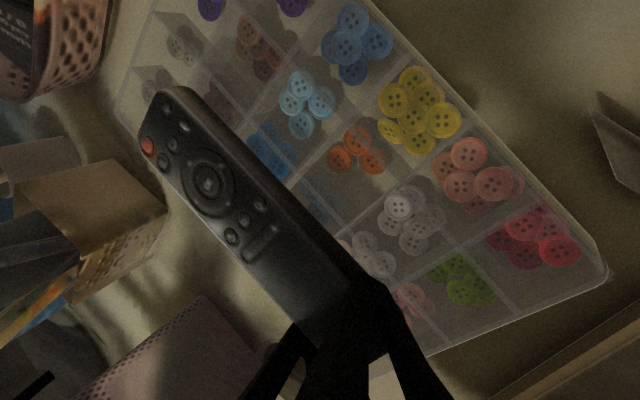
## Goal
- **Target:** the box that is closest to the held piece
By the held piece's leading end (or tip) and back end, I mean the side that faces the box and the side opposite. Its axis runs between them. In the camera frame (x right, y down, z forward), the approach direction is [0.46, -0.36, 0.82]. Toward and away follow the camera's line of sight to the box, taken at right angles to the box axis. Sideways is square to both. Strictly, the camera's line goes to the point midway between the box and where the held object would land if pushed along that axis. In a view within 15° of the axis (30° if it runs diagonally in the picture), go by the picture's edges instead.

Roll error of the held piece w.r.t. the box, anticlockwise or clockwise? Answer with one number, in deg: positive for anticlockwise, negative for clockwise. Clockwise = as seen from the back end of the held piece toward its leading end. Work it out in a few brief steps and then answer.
Across its leading end, its midline runs from [170, 111] to [383, 338]
Matched to the box, that would run from [173, 107] to [378, 341]
So it's rolled about 2° anticlockwise
Answer: +2
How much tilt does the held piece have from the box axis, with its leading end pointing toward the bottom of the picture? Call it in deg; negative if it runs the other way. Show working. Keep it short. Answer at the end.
Leading end at [273, 221]
10 mm back along its center line: [261, 230]
If it were straight, that would be at [260, 231]
The difference has a component of 0.3 px toward the top of the picture
At about 2.37 px/mm, that's 0.3 / 2.37 = 0.1 mm
Its back end leans asin(0.1 / 10) = 1° that way, so its leading end points toward the bottom of the picture
Answer: +1
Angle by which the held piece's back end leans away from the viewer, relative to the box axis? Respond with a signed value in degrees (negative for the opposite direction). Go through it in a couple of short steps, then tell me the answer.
Leading end at [273, 221]
10 mm back along its center line: [261, 230]
If it were straight, that would be at [260, 231]
The difference has a component of 1.0 px toward the viewer
At about 1.69 px/mm, that's 1.0 / 1.69 = 0.6 mm
Its back end leans asin(0.6 / 10) = 3° that way, so its leading end points away from the viewer
Answer: -3
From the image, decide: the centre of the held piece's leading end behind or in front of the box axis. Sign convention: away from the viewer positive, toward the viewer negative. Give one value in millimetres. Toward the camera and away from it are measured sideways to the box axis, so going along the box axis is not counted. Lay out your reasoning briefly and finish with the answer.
Leading end at [273, 221], box at [295, 173]
Gap along the axis ≈ 4.1 mm
Pushed straight on, it lands at [278, 218]
Its miss has a component of 38.5 px away from the viewer
Scale that way ≈ 1.78 px/mm
Offset = 38.5 / 1.78 = 21.6 mm
Answer: +21.6
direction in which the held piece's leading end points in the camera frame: [0.42, -0.32, 0.85]
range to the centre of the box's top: 15.2 cm
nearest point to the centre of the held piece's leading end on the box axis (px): [290, 176]
